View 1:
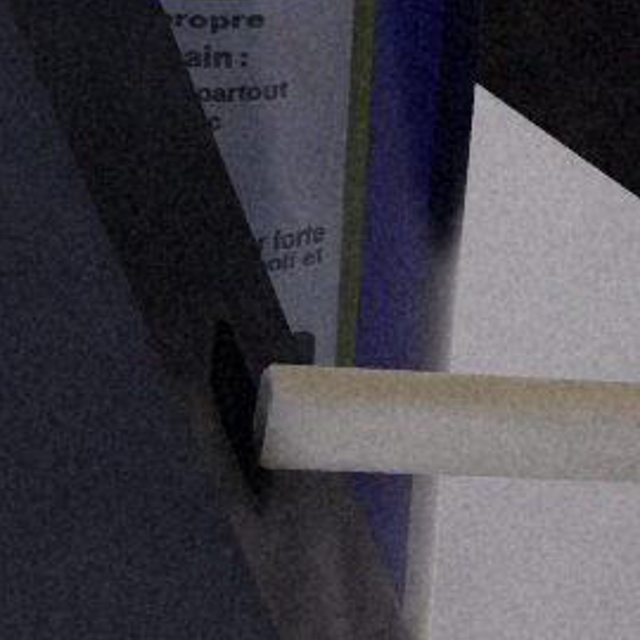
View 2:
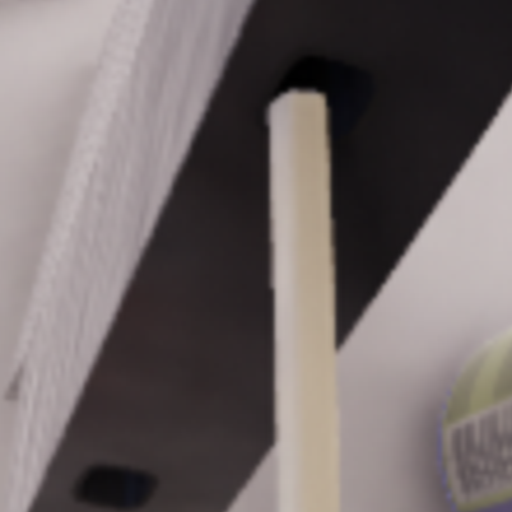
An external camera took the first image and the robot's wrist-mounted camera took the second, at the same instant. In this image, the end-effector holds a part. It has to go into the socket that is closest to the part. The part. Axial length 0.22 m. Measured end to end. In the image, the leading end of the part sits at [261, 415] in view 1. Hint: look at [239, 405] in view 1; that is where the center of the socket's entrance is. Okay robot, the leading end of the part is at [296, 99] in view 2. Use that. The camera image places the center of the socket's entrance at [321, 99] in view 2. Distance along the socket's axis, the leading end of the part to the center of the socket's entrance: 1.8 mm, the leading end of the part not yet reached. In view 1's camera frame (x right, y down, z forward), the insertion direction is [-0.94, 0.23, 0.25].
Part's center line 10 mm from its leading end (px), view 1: [437, 423]
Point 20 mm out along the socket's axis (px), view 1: [588, 336]
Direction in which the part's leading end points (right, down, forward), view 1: [-0.99, -0.07, -0.14]
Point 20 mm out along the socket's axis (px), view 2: [327, 292]
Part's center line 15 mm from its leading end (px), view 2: [302, 281]
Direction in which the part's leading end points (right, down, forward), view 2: [-0.01, -0.98, 0.18]
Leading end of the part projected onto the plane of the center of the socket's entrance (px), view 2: [296, 83]
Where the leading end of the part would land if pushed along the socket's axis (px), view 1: [229, 421]
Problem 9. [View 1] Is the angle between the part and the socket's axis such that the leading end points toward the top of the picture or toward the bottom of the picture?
Up
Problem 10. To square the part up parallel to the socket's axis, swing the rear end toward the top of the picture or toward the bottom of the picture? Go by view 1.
Up
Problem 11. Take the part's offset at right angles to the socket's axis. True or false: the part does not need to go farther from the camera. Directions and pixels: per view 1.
False
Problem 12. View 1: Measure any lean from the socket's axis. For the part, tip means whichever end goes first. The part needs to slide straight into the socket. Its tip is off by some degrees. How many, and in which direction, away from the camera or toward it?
26 degrees, toward the camera.
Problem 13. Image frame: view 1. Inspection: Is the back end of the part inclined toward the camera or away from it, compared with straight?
The back end is inclined 26° away from the camera.
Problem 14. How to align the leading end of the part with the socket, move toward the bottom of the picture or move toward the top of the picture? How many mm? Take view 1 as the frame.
1 mm up
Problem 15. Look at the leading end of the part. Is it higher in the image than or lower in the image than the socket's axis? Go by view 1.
Lower
